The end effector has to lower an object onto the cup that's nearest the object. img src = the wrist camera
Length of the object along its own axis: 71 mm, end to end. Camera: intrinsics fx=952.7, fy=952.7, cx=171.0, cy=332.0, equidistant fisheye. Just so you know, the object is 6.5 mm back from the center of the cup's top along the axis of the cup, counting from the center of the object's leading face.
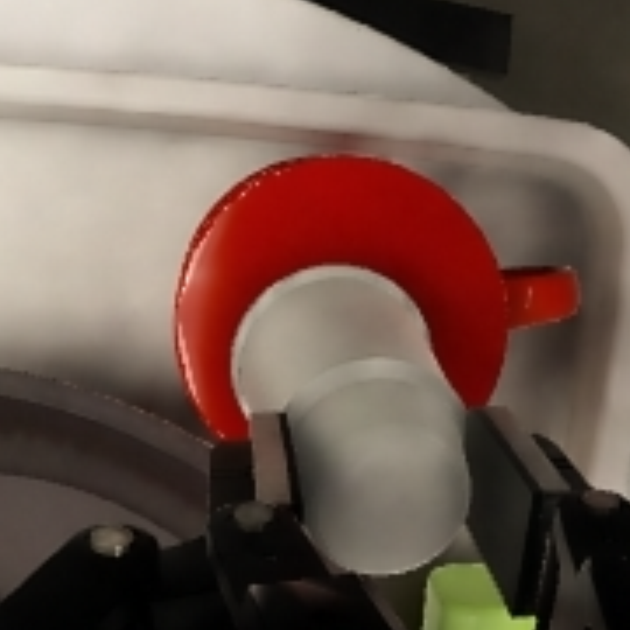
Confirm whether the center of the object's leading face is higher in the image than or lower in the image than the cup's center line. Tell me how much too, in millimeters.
7.6 mm lower
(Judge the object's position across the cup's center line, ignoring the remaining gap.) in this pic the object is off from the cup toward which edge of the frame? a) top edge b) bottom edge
b
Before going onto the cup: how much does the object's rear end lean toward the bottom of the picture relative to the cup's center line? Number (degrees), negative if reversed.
12
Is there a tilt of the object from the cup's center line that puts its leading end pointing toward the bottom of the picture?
No
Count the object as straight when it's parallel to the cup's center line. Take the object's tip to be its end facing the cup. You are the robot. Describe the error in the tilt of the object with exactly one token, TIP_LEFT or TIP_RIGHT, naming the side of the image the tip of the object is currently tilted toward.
TIP_LEFT
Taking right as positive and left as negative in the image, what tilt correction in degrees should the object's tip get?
5°
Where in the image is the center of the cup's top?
(343, 326)
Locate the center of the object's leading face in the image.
(331, 362)
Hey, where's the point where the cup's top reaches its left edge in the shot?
(172, 324)
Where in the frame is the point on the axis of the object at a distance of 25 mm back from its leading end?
(349, 404)
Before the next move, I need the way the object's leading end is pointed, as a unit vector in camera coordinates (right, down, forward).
[0.01, -0.31, 0.95]
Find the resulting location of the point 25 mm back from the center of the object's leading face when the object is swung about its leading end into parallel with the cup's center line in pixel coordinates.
(339, 378)
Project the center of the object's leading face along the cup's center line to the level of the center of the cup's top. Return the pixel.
(329, 358)
